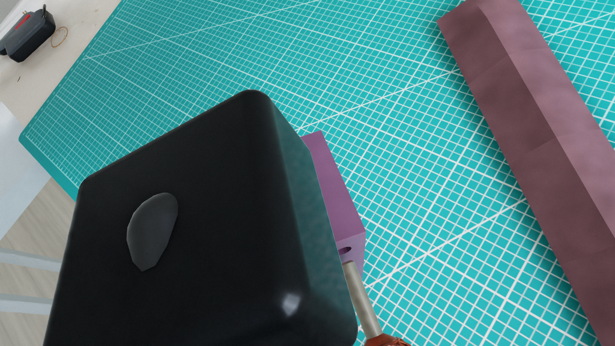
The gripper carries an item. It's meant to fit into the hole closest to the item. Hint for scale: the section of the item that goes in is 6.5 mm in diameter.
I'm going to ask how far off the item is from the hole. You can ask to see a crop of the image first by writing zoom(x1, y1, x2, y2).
zoom(290, 220, 400, 330)
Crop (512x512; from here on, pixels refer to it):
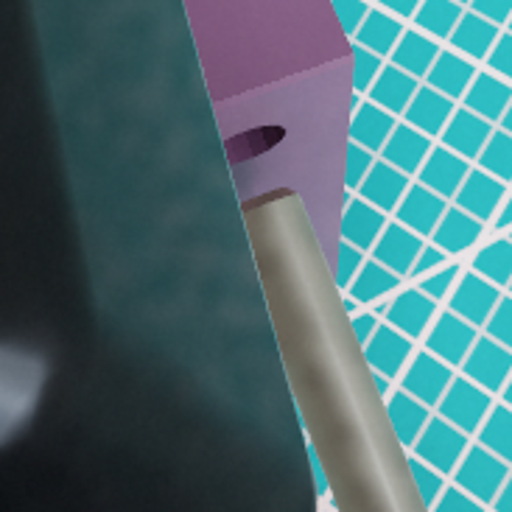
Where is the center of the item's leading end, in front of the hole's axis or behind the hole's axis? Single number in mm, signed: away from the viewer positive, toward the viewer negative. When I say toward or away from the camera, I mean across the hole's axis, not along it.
3.2
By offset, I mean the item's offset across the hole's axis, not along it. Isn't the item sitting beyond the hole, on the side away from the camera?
Yes
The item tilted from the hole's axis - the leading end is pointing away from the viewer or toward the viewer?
toward
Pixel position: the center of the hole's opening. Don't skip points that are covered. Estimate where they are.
(245, 145)
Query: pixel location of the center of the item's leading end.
(258, 198)
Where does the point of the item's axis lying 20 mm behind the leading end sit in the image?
(352, 434)
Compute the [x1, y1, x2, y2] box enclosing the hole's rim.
[205, 125, 285, 166]
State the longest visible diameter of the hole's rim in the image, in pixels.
87 px
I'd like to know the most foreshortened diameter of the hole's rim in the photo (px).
28 px
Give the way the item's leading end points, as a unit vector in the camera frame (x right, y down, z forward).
[-0.35, -0.89, 0.30]
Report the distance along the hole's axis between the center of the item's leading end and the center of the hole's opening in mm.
3.5 mm
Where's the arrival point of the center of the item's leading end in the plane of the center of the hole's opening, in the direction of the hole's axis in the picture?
(243, 160)
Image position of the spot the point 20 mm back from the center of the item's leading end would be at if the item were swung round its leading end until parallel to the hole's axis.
(351, 431)
